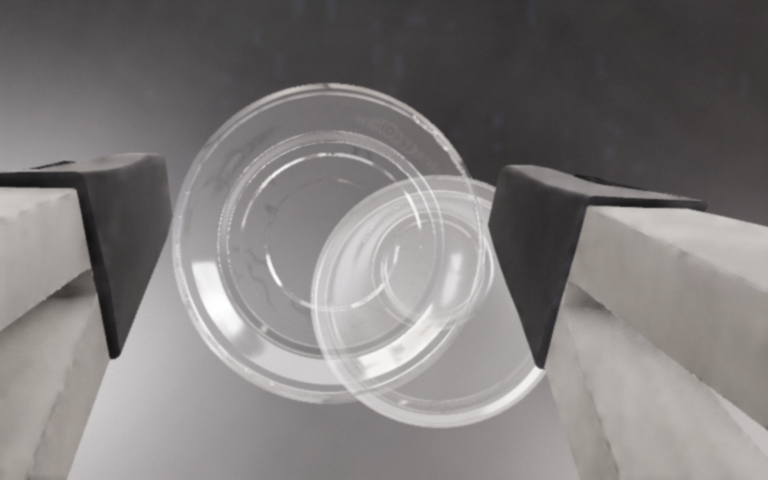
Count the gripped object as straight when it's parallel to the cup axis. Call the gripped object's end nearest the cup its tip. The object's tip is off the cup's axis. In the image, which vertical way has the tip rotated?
Down

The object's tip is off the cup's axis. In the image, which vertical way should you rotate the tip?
Up

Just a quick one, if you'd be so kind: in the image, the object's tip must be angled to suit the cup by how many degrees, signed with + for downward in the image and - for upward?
-8°

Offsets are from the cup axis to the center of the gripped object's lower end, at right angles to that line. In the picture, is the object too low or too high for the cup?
It's too high in the picture.

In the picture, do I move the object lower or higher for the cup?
Move it lower in the picture.

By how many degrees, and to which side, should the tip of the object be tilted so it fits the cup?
7° to the right

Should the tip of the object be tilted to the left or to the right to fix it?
The tip should be tilted to the right.

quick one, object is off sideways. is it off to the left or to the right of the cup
to the left

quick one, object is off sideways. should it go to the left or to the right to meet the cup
to the right

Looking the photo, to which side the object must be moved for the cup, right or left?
Right
